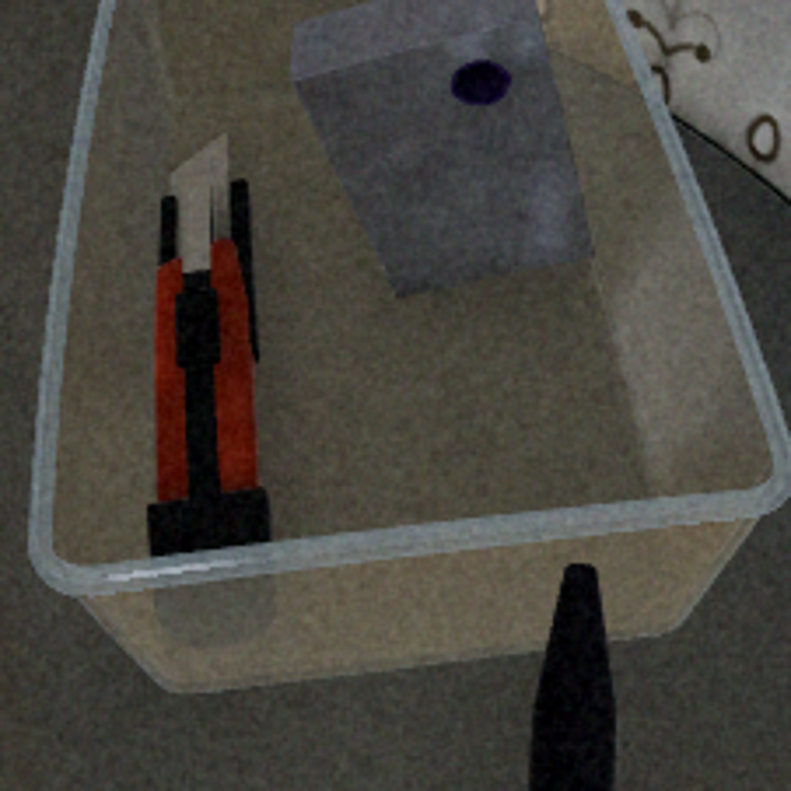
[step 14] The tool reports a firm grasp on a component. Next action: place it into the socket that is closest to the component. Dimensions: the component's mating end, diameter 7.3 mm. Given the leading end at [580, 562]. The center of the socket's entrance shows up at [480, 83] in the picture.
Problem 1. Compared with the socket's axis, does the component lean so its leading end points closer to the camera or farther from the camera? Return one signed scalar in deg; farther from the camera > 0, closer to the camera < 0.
0

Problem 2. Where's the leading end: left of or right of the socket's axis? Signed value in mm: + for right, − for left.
4.6

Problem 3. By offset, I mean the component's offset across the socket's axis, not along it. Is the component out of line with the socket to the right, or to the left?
right

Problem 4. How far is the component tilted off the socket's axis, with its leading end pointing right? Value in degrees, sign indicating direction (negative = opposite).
9
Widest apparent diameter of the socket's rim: 52 px
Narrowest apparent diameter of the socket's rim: 39 px
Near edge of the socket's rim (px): [477, 64]
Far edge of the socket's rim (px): [483, 102]
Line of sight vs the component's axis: 66°
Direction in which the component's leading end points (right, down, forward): [0.06, -0.93, 0.36]
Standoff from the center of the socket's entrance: 92.8 mm
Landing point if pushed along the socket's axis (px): [506, 76]
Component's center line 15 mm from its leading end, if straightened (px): [596, 680]
